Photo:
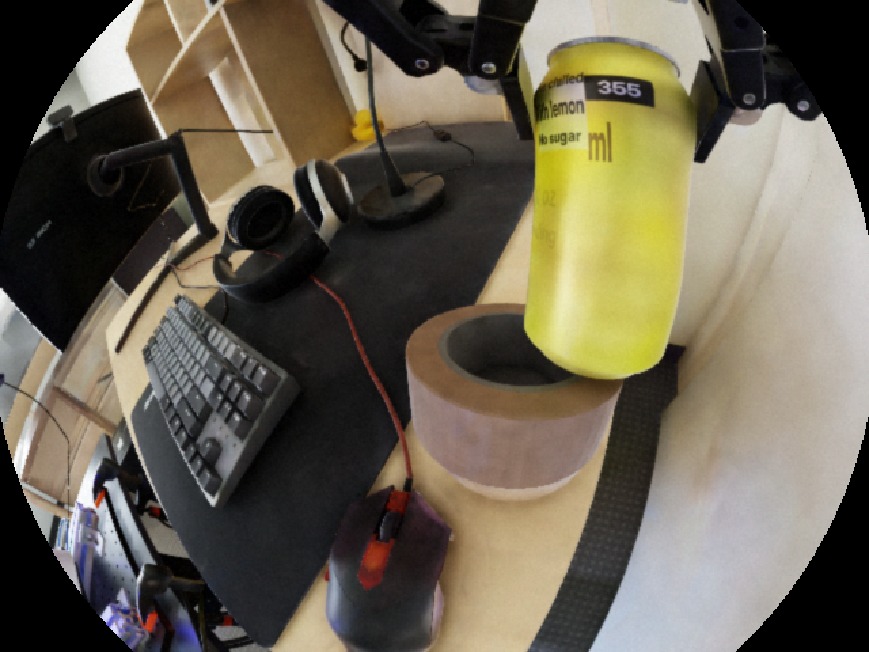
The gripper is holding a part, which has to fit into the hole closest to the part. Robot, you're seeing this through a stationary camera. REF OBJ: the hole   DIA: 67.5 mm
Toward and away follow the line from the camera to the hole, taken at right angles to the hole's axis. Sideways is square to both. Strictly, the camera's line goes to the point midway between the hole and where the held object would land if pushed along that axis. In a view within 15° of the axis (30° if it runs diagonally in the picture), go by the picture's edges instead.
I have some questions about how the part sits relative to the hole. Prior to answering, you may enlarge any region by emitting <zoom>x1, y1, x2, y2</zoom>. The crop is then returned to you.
<zoom>369, 0, 869, 500</zoom>
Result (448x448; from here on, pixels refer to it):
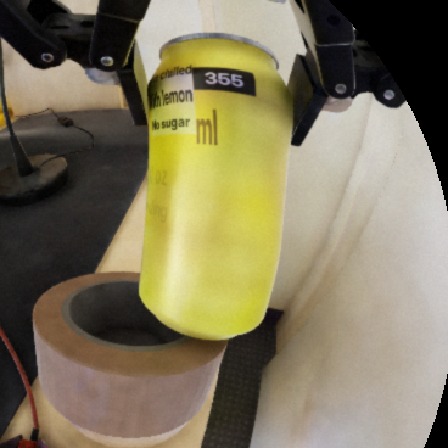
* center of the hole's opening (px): (133, 307)
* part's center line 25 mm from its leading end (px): (208, 265)
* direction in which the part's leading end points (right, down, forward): [0.02, 0.90, 0.43]
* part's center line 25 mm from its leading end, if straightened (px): (207, 265)
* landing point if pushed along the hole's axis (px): (197, 316)

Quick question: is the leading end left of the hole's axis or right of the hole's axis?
right

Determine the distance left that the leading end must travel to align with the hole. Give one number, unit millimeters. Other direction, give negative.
+34.5

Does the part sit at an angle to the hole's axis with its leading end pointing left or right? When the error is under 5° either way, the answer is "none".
none

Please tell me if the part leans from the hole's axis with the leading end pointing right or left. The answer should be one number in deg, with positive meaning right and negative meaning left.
-1.2
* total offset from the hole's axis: 34.6 mm
